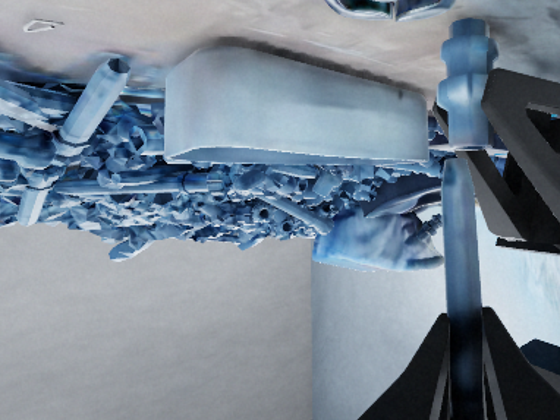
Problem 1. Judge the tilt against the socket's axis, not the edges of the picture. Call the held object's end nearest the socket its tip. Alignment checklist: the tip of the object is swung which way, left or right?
left

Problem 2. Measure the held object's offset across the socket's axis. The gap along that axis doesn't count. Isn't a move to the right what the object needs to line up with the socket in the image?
Yes

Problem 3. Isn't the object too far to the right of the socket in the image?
No

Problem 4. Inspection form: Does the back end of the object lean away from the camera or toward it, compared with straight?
The back end leans 6° toward the camera.

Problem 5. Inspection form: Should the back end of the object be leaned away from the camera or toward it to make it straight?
The back end should be leaned 6° away from the camera.
